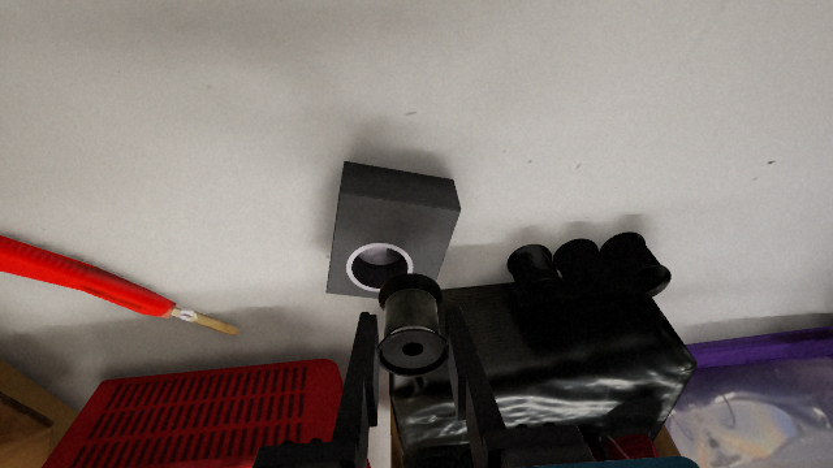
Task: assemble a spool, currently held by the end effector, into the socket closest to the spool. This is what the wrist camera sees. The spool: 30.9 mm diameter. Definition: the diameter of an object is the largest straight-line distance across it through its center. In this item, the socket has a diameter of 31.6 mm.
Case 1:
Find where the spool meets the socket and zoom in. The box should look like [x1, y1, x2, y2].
[290, 120, 510, 340]
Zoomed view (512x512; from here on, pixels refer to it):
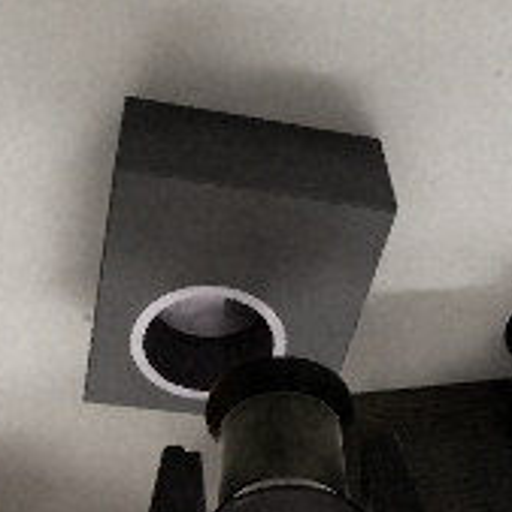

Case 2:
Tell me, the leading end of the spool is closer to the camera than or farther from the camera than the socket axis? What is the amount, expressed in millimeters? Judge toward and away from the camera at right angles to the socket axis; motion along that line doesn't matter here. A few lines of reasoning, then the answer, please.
Leading end at (279, 410), socket at (208, 345)
Gap along the axis ≈ 31.5 mm
Pushed straight in, it lands at (272, 312)
Its miss has a component of 31.4 px closer to the camera
Scale that way ≈ 3.11 px/mm
Offset = 31.4 / 3.11 = 10.1 mm
Answer: 10.1 mm closer

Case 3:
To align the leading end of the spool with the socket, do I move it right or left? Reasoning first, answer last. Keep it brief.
Leading end at (279, 410), socket at (208, 345)
Gap along the axis ≈ 31.5 mm
Pushed straight in, it lands at (272, 312)
Its miss has a component of 64.7 px right
Scale that way ≈ 4.22 px/mm
Offset = 64.7 / 4.22 = 15.3 mm
Answer: left
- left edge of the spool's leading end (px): (204, 412)
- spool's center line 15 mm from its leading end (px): (282, 465)
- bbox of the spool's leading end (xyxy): [205, 356, 353, 460]
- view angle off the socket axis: 43°
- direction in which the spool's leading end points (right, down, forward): [-0.05, -0.60, 0.80]
